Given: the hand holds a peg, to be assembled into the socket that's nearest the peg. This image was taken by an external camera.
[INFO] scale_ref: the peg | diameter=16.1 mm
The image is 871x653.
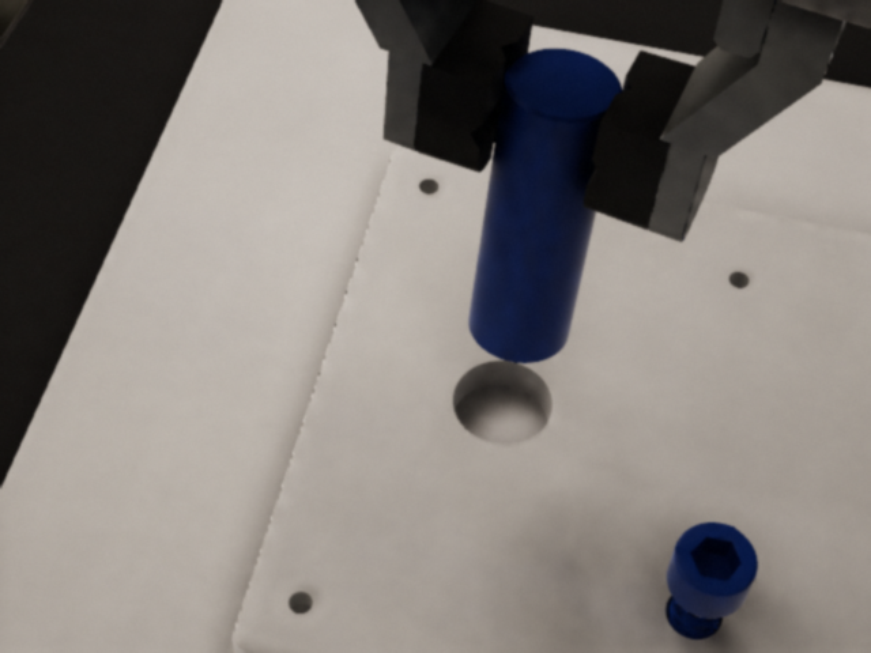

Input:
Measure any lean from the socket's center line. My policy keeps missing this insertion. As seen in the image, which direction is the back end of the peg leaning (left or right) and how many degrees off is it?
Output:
Right, 2 degrees
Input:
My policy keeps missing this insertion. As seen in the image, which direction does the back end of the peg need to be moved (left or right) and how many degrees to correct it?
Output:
Left, 2 degrees
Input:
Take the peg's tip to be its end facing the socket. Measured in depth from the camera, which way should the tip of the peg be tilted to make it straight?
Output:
Away from the camera
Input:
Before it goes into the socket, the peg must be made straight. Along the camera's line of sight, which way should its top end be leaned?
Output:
Toward the camera
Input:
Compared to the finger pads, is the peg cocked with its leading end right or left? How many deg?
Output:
0 deg
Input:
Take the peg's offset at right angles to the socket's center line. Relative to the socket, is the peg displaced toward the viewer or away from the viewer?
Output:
Toward the viewer
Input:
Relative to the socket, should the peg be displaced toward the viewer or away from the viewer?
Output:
Away from the viewer
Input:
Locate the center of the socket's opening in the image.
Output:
(503, 401)
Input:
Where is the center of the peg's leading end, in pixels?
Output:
(518, 327)
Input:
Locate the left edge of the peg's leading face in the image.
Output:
(468, 319)
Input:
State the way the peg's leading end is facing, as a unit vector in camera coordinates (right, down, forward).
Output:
[-0.09, 0.68, 0.73]
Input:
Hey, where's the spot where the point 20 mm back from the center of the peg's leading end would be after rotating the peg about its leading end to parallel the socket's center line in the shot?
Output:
(529, 248)
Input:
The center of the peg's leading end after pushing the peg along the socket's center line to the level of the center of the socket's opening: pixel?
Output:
(505, 420)
